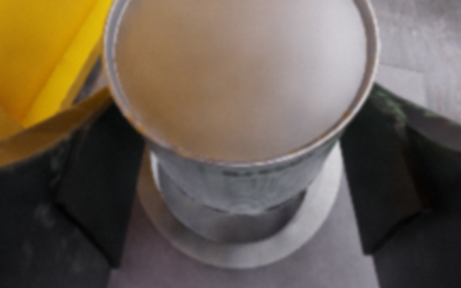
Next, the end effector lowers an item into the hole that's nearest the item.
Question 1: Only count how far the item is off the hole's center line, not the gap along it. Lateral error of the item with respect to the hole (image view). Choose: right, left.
Left

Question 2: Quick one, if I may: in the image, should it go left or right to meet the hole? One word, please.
right

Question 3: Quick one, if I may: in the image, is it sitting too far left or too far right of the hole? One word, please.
left

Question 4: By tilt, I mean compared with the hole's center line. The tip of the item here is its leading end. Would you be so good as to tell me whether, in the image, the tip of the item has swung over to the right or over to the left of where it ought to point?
It has swung 6° over to the right.

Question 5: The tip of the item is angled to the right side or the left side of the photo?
It is angled to the right side.

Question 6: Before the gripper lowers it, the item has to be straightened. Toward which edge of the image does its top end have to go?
Right

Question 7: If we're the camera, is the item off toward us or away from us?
away from us

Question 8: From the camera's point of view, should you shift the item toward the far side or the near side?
The near side
